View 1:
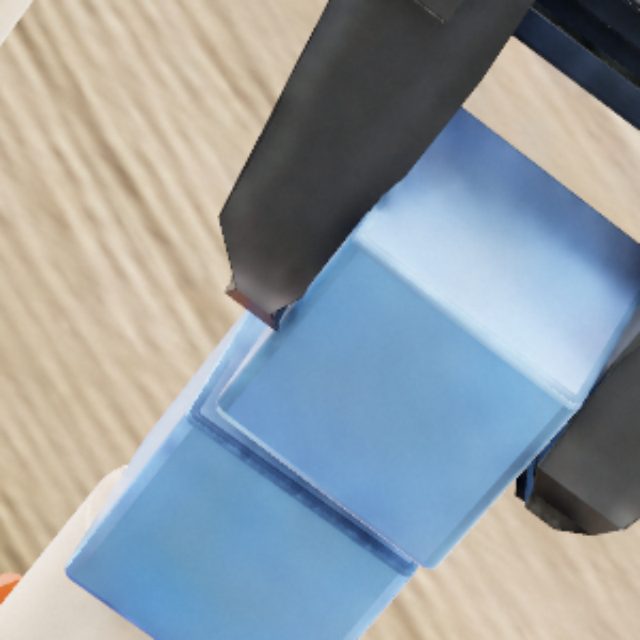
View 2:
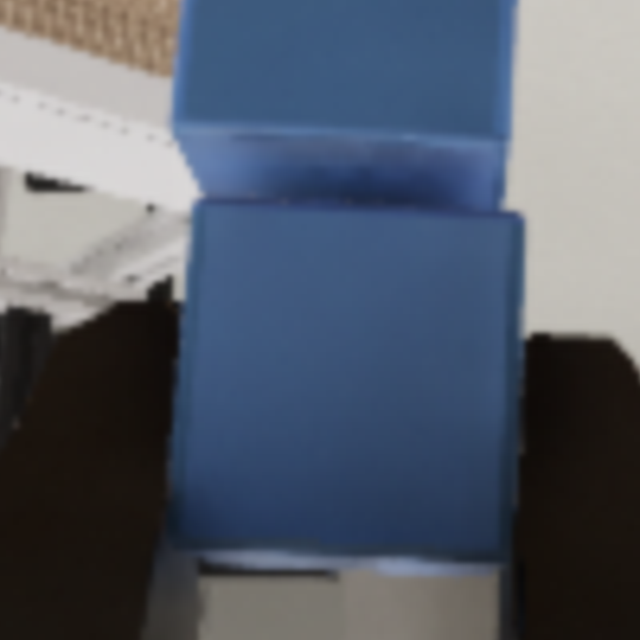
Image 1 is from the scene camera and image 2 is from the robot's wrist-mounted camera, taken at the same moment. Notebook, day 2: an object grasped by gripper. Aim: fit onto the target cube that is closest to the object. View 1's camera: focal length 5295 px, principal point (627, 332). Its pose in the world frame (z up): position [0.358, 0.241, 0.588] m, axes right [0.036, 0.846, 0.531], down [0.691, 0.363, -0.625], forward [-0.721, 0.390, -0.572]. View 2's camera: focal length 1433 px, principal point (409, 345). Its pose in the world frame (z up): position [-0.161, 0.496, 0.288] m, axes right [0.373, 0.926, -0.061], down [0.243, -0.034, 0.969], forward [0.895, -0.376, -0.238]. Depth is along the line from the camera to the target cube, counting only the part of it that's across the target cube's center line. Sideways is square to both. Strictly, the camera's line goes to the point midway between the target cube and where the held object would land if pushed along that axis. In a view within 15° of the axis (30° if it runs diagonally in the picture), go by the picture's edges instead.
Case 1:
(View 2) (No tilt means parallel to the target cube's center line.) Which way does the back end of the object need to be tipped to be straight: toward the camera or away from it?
The back end needs to be tipped toward the camera.
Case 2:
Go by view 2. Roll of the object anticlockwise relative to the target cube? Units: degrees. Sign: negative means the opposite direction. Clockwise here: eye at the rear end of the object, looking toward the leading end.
-1.5
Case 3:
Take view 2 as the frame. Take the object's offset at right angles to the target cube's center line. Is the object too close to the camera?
No.
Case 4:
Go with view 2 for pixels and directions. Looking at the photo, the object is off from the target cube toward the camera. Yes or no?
No
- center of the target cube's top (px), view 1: (342, 422)
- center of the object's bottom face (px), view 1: (367, 420)
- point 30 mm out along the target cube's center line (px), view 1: (487, 244)
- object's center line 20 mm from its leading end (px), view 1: (463, 307)
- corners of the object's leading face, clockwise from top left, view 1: (307, 266), (520, 428), (429, 579), (207, 411)
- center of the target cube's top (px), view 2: (348, 193)
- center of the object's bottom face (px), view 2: (363, 244)
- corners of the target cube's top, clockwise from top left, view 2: (163, 128), (513, 145), (499, 247), (214, 232)
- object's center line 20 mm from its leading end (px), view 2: (352, 453)
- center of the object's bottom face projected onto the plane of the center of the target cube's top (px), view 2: (366, 203)
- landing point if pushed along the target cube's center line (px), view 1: (347, 444)
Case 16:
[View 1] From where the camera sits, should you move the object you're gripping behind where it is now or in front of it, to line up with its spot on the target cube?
Behind
